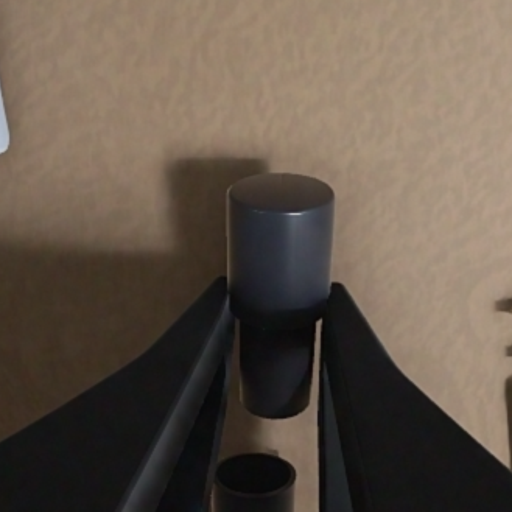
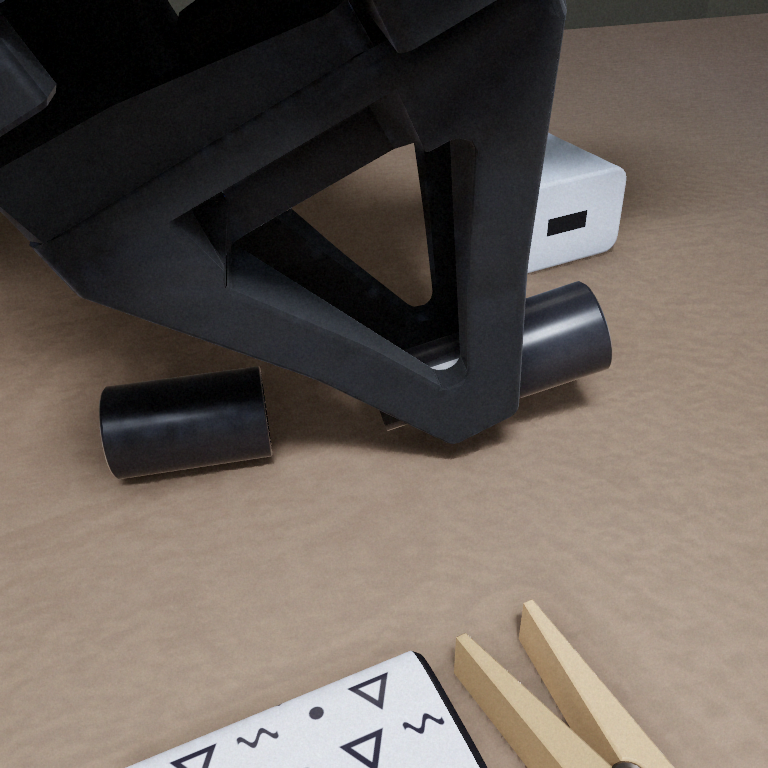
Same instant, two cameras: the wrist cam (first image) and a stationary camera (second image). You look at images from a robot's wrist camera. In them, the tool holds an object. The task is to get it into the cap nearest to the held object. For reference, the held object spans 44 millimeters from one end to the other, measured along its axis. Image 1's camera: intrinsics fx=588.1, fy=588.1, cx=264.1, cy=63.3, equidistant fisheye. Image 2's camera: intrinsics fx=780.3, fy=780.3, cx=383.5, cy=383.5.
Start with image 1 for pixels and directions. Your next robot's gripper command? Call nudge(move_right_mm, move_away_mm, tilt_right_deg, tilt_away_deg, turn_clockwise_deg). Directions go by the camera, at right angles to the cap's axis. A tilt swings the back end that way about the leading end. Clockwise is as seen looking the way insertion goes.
nudge(-4.0, 2.9, 0, 14, 0)
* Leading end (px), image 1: (275, 396)
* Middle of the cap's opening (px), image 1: (253, 473)
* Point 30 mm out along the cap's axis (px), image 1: (255, 348)
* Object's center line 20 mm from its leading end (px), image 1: (278, 312)
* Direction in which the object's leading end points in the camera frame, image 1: [-0.02, 0.99, 0.15]
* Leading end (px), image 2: (376, 397)
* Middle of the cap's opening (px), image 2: (266, 410)
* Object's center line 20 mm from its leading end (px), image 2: (476, 363)
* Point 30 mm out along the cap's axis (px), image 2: (417, 389)
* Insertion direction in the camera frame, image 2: [-0.98, 0.14, -0.14]
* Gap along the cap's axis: 20.9 mm
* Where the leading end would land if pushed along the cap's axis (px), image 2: (266, 412)
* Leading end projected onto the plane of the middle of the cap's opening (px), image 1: (273, 481)
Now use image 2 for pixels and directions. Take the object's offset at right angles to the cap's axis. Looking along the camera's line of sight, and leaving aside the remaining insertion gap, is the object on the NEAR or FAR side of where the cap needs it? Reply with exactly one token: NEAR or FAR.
NEAR
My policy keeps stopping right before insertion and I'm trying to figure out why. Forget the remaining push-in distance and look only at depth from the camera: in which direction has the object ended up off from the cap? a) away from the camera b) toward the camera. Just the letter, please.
b
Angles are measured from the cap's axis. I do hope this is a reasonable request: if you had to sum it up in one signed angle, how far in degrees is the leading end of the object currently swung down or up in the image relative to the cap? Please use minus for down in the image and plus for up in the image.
-10°
